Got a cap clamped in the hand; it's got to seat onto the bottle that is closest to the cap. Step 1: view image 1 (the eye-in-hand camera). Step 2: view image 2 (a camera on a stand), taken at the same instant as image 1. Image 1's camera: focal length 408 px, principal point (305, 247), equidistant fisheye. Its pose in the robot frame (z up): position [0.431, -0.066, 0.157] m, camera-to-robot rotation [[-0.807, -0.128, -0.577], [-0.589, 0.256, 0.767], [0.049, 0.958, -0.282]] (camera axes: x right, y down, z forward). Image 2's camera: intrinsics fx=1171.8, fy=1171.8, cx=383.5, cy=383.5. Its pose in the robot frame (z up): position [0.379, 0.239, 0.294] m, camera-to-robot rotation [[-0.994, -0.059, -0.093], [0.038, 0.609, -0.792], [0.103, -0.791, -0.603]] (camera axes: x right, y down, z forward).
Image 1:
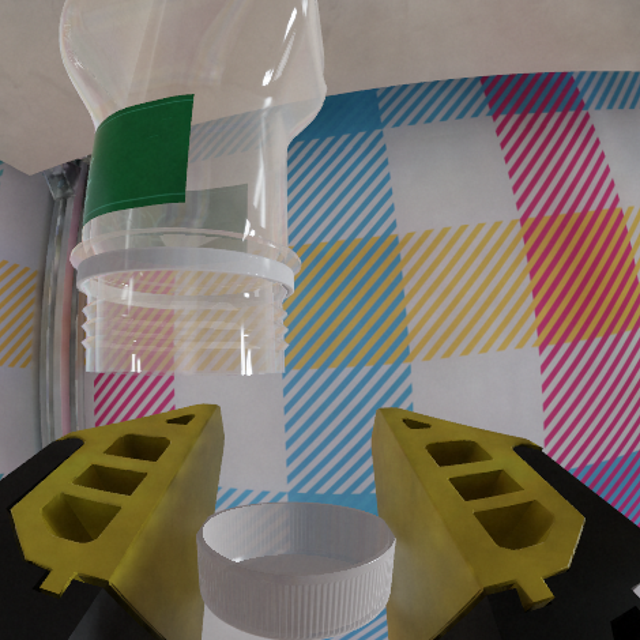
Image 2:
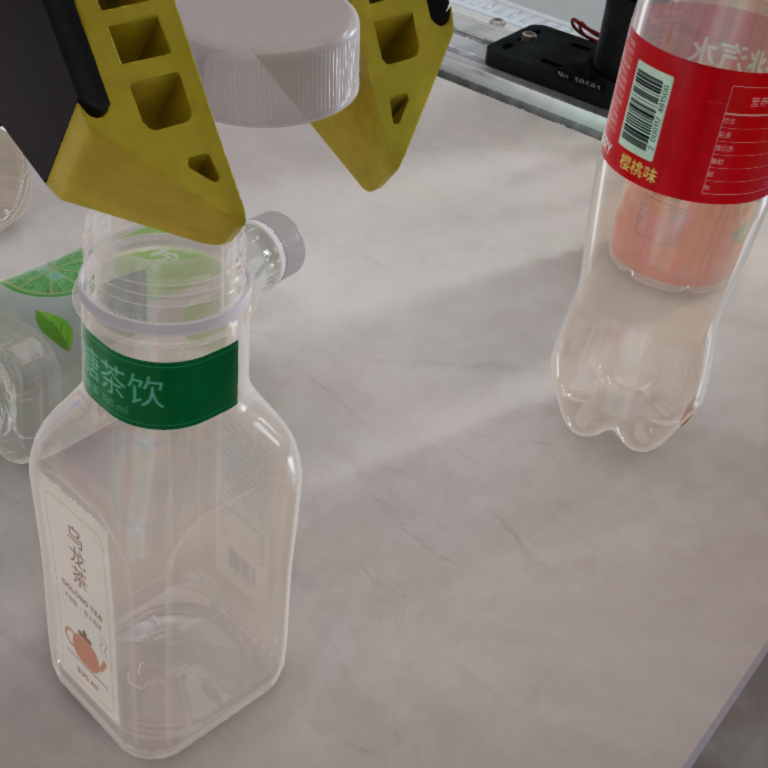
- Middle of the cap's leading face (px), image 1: (296, 531)
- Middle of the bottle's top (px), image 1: (185, 373)
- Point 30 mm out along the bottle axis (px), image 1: (195, 530)
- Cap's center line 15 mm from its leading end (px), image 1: (295, 589)
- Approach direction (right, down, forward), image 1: [-0.05, -0.96, 0.28]
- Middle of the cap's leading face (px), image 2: (263, 83)
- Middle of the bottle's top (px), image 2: (165, 222)
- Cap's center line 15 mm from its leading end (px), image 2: (262, 15)
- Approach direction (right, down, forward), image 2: [-0.10, 0.79, 0.60]
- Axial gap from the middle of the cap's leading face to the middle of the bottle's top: 34.4 mm
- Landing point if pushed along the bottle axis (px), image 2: (257, 225)
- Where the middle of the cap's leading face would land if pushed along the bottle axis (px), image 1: (287, 371)

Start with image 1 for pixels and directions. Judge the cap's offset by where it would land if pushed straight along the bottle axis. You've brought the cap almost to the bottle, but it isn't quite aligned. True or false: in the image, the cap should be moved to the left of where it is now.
True

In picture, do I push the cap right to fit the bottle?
No

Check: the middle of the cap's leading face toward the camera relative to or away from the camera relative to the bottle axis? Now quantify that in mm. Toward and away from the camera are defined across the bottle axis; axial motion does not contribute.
Away, 8.0 mm

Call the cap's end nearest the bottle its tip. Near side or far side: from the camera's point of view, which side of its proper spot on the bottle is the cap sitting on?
Far side

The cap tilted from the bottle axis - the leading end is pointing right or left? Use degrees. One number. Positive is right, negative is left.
4

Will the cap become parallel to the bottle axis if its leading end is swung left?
Yes
